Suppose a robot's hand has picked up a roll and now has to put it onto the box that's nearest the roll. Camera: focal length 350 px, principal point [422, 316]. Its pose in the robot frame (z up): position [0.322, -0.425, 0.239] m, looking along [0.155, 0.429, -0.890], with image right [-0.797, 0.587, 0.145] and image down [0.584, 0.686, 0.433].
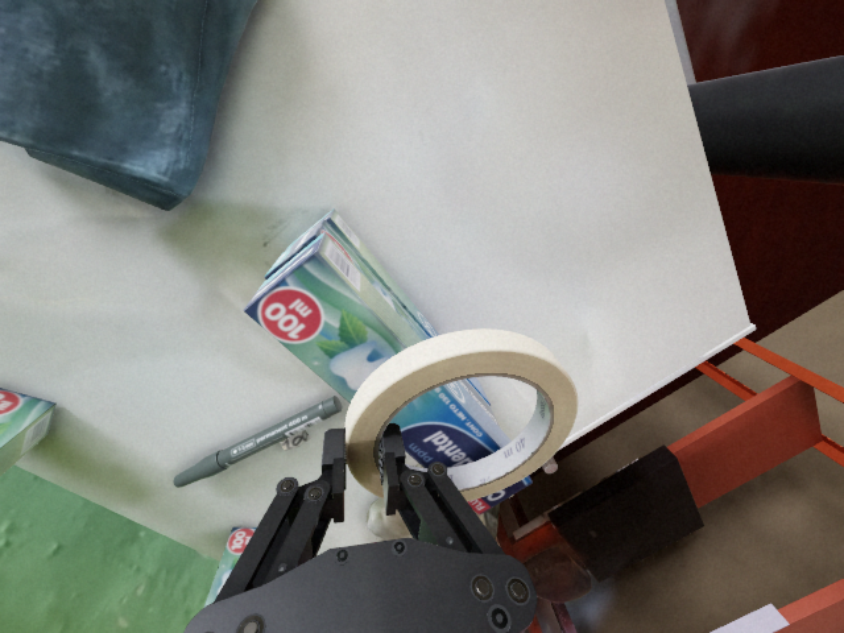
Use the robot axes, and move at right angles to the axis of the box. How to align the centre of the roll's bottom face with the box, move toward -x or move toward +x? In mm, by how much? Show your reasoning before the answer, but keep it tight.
Move to the right ≈ -18.8 mm, along [-0.92, 0.40, 0.00]
Move further from the camera ≈ 0.8 mm, along [0.40, 0.92, 0.00]
x: -18.8 × -0.92 + 0.8 × 0.4 = 17.6 mm
Final answer: +x, 17.6 mm
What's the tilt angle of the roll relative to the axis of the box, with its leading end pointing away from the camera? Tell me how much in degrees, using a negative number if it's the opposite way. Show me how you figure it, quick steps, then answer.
Leading end at [458, 418]
10 mm back along its center line: [464, 436]
If it were straight, that would be at [464, 433]
The difference has a component of 2.4 px further from the camera
At about 1.62 px/mm, that's 2.4 / 1.62 = 1.5 mm
Its rear end leans asin(1.5 / 10) = 9° that way, so its leading end points nearer to the camera
Final answer: -9
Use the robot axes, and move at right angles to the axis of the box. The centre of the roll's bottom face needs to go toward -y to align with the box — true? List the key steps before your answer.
Move to the right ≈ -18.8 mm, along [-0.92, 0.40, 0.00]
Move further from the camera ≈ 0.8 mm, along [0.40, 0.92, 0.00]
y: -18.8 × 0.4 + 0.8 × 0.92 = -6.8 mm
Final answer: yes
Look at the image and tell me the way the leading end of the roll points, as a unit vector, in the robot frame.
[-0.05, -0.14, -0.99]
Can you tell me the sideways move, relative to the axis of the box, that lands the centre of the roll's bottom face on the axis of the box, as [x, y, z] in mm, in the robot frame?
[17.6, -6.9, 0.0]
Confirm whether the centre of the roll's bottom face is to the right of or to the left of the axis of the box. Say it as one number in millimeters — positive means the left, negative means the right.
-18.8
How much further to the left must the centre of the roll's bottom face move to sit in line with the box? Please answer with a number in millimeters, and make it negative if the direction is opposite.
18.8
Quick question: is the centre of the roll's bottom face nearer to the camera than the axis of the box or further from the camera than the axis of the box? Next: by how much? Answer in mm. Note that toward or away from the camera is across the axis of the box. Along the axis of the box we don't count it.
nearer, 0.8 mm
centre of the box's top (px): [417, 415]
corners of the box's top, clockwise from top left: [239, 312], [316, 249], [534, 483], [479, 516]
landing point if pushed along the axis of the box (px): [453, 404]
